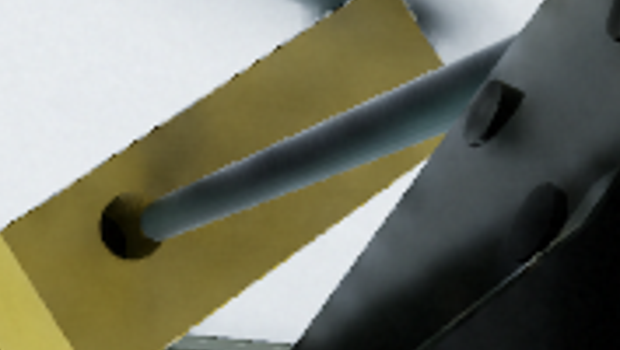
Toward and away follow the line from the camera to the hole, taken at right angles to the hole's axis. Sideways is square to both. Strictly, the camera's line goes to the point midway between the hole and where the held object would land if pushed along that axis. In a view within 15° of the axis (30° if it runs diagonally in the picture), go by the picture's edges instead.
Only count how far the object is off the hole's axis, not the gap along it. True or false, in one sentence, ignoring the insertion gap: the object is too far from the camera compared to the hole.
True, it is too far from the camera.
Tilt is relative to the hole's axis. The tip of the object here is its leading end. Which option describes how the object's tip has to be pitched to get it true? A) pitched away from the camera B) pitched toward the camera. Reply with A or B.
A
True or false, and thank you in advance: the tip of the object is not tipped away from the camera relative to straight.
True
